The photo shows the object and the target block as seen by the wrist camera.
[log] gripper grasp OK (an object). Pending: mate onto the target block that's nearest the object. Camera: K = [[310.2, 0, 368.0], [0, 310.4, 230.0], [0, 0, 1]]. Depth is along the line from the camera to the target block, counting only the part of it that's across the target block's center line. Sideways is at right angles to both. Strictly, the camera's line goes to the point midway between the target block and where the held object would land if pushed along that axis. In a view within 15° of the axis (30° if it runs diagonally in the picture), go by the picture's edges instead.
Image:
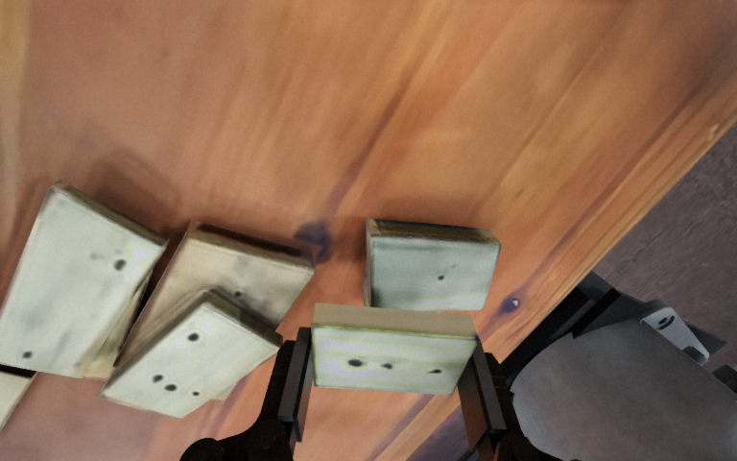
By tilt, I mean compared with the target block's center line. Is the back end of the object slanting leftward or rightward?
It slants leftward.

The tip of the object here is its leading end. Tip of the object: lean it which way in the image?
Left

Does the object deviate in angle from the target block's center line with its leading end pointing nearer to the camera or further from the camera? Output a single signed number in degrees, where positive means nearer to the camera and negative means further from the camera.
1

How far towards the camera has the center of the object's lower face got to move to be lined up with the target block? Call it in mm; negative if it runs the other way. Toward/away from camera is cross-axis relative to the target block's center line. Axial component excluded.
0.8
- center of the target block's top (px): [434, 277]
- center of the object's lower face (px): [387, 341]
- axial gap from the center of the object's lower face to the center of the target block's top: 23.2 mm
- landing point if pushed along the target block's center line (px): [375, 304]
